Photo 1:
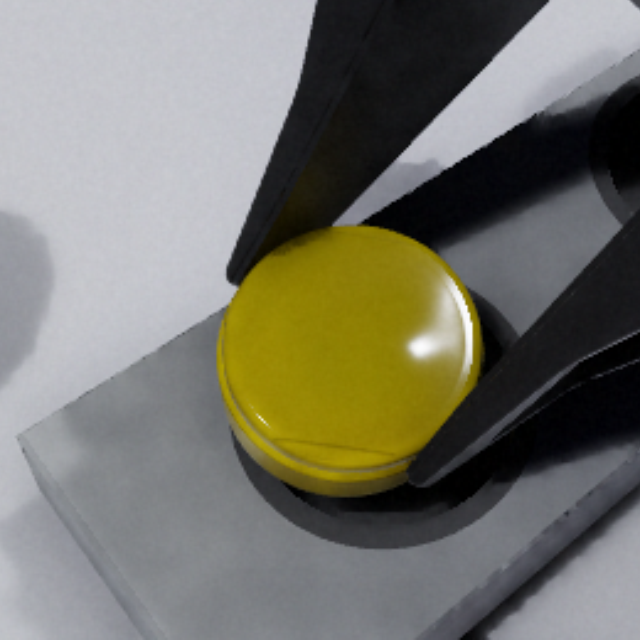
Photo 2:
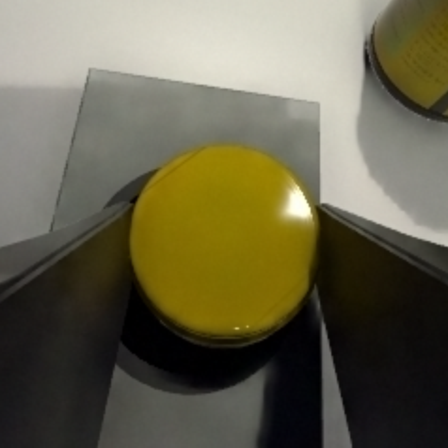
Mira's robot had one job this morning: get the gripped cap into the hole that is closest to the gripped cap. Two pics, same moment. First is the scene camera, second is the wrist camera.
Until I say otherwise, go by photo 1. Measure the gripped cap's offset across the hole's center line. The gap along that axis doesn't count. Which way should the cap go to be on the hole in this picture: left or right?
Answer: right
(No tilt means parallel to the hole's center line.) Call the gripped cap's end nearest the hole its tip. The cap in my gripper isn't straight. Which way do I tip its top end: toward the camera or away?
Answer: Away from the camera.
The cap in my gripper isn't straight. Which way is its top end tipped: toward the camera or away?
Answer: Toward the camera.
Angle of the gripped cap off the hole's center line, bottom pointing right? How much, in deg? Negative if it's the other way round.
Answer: -4
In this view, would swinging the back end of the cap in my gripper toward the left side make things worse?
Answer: No
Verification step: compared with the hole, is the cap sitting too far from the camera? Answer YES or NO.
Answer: YES
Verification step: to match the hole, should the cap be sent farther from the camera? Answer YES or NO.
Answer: NO
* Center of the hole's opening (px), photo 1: (387, 397)
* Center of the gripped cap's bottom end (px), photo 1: (348, 373)
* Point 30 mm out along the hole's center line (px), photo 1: (396, 305)
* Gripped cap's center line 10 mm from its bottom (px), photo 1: (353, 351)
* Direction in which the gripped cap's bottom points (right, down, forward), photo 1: [-0.22, 0.49, 0.85]
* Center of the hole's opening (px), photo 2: (194, 267)
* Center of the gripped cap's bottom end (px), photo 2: (223, 250)
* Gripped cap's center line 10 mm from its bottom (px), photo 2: (224, 237)
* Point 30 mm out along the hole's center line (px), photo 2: (213, 234)
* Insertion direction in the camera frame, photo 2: [-0.16, 0.49, 0.86]
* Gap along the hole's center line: 0.0040 m
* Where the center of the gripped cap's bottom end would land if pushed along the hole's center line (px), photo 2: (220, 254)
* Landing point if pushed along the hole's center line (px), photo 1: (347, 384)
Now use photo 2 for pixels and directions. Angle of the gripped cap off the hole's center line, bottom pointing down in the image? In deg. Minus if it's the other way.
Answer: +2
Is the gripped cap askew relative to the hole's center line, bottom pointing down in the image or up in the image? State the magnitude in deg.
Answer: 2° down
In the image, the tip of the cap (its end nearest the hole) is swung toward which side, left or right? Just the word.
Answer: right
